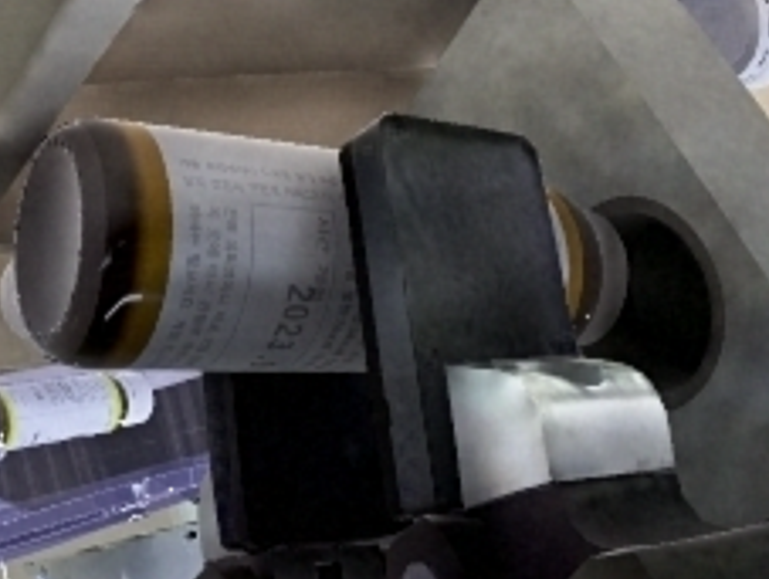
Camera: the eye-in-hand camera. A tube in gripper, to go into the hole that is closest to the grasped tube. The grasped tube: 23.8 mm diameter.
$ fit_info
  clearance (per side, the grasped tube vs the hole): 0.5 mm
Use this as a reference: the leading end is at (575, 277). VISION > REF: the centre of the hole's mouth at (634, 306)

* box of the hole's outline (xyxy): [566, 212, 711, 399]
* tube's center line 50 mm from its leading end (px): (239, 254)
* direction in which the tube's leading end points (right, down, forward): [0.78, 0.06, 0.62]
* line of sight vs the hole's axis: 41°
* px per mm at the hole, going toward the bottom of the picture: 7.6
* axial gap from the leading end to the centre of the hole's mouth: 5.4 mm
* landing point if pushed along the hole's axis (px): (602, 271)
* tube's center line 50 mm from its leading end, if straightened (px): (241, 345)

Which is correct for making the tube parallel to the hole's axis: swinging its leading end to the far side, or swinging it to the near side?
near side

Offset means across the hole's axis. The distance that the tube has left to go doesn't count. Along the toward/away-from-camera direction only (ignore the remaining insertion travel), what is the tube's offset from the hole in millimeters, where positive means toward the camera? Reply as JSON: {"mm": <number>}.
{"mm": -4.2}

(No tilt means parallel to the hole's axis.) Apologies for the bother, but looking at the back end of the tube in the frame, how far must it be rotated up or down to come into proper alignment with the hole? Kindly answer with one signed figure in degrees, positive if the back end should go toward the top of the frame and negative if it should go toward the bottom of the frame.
-11°

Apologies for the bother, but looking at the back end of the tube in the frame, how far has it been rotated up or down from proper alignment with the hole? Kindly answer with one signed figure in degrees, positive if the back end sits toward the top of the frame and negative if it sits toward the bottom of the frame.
+11°
